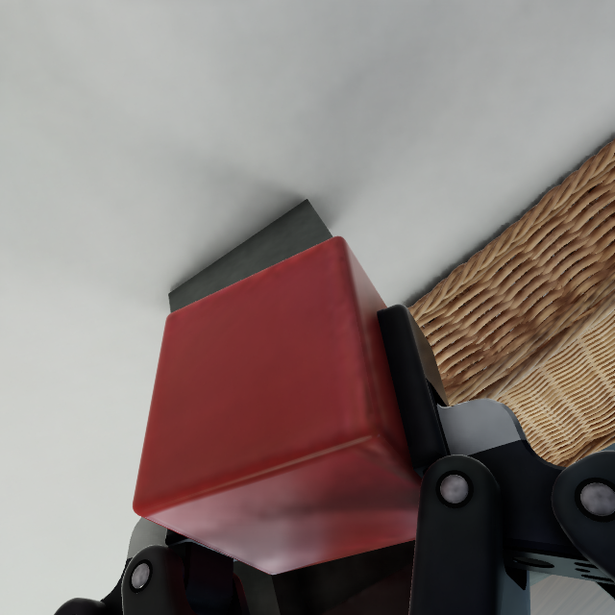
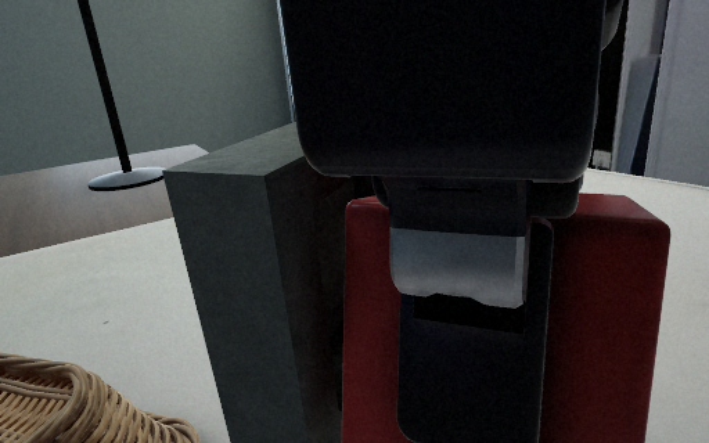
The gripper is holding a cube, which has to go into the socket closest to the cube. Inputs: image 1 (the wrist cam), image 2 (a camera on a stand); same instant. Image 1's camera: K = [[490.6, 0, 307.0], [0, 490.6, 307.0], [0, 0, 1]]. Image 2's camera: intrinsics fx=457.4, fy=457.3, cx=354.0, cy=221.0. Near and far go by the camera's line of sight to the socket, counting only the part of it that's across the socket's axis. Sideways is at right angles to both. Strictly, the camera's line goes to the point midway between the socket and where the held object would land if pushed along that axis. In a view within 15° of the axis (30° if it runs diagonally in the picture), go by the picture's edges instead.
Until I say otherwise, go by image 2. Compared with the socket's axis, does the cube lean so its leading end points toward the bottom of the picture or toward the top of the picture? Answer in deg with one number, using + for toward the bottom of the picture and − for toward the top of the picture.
0
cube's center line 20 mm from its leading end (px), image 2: (474,311)
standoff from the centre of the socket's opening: 7 mm
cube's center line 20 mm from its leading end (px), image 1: (313,421)
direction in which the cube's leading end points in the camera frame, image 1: [0.47, 0.59, 0.65]
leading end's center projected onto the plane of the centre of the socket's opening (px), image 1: (358,464)
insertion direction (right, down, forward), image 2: [-0.91, -0.08, 0.42]

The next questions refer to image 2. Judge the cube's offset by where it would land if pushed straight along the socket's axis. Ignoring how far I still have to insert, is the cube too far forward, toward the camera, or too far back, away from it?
It's too far forward.
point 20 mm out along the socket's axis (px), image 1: (302,460)
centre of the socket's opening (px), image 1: (337,489)
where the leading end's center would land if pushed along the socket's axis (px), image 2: (361,292)
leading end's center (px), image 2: (387,297)
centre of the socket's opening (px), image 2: (373,266)

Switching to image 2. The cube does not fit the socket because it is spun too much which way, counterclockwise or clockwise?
clockwise

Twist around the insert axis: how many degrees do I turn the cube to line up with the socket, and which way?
15°, counterclockwise
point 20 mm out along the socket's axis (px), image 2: (452,277)
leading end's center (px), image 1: (348,455)

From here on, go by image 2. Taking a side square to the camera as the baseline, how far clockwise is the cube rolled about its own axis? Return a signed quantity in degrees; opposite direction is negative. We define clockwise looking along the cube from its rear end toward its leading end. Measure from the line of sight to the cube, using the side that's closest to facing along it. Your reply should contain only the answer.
-19

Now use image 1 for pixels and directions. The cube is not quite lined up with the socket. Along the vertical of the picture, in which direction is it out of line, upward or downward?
Upward

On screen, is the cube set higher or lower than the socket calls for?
higher
